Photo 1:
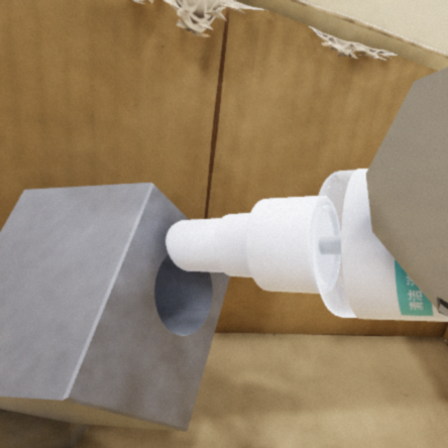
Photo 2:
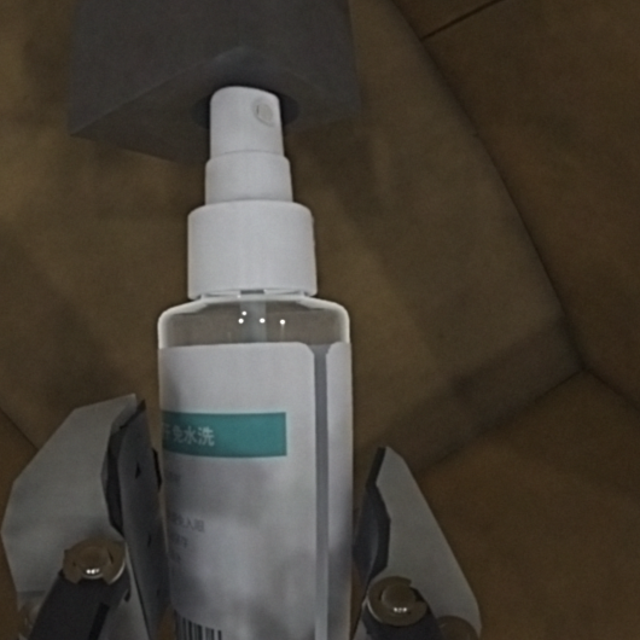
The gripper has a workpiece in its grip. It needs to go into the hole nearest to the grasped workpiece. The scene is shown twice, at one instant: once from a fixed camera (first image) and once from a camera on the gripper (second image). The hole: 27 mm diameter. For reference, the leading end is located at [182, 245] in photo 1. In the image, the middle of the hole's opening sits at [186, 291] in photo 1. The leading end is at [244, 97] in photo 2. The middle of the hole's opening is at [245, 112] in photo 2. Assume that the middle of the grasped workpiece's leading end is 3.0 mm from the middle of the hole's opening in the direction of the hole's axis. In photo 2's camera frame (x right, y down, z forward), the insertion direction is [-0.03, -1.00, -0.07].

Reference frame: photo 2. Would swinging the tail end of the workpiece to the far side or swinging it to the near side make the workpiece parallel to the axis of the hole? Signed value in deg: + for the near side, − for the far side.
1

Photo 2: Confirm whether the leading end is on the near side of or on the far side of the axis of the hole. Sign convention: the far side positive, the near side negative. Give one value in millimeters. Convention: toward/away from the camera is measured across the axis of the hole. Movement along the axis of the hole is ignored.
-14.8

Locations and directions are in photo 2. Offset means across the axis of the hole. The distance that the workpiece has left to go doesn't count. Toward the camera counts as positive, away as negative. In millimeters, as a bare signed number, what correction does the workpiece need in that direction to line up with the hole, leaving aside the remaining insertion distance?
-14.8
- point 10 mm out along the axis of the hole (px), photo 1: [215, 291]
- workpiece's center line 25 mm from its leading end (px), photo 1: [260, 245]
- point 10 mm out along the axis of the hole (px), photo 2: [246, 149]
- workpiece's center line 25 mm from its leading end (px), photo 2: [249, 204]
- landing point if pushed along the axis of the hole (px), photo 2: [244, 85]
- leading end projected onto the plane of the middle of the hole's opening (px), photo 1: [173, 245]

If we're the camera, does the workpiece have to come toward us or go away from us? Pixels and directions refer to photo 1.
away from us

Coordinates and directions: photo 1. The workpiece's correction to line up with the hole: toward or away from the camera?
Away
